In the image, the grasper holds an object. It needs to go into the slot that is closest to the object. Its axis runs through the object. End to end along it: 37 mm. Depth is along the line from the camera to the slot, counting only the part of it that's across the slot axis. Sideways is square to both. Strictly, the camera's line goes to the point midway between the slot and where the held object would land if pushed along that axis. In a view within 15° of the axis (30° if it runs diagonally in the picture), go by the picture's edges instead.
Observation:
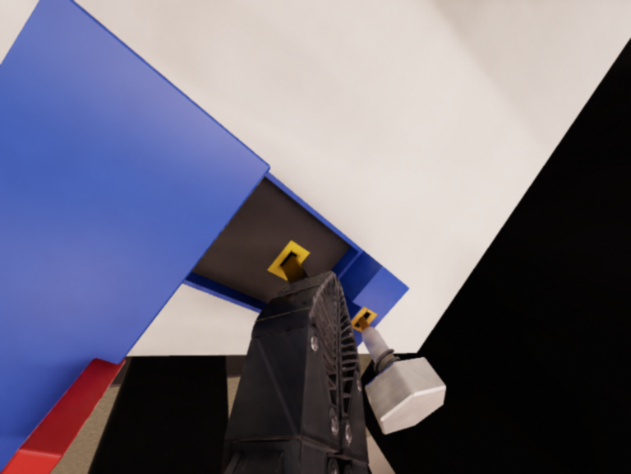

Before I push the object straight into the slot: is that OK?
Yes. It's lined up and straight, so push it straight in.

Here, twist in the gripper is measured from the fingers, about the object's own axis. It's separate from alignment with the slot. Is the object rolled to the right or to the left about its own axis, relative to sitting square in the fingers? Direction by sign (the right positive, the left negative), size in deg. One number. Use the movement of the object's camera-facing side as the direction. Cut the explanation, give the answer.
-14

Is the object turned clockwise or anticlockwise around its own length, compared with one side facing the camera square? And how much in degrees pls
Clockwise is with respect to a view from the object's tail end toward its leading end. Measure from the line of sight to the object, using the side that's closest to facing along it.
Anticlockwise, 24°
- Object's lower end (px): (289, 262)
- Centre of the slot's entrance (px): (289, 261)
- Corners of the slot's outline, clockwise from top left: (291, 250), (299, 255), (286, 271), (278, 267)
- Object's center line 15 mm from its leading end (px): (295, 274)
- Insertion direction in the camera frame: [-0.37, -0.40, 0.84]
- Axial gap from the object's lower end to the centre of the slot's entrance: 1 mm
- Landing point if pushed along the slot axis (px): (288, 262)
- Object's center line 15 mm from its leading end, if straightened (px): (295, 274)
